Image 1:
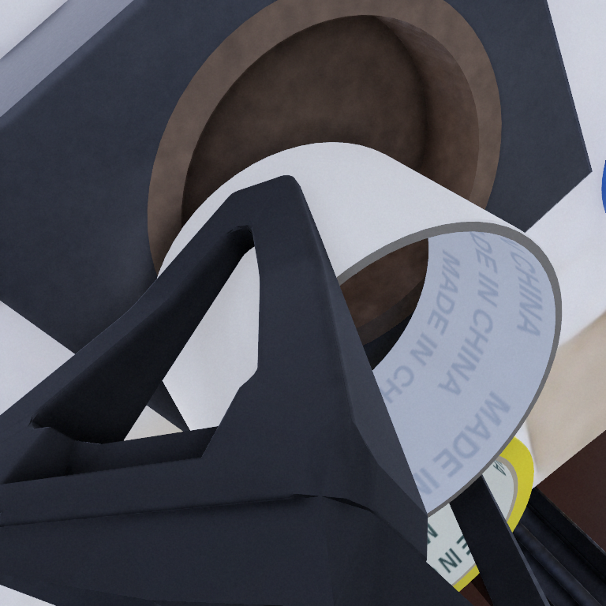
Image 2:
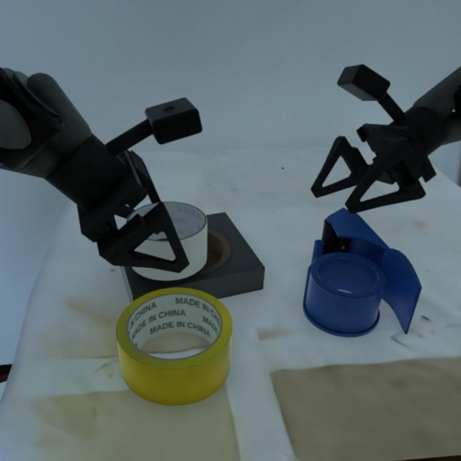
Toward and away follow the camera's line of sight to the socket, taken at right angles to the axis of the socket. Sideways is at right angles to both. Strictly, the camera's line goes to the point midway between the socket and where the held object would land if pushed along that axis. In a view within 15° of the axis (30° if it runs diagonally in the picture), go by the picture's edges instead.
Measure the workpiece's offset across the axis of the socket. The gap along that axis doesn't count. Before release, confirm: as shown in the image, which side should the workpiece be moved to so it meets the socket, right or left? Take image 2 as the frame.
Right
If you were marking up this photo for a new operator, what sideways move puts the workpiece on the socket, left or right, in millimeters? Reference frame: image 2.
Right, 19.3 mm
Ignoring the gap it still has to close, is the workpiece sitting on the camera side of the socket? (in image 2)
Yes
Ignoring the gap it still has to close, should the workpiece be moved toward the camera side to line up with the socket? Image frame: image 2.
No
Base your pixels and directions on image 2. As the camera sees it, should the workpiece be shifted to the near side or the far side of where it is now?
the far side
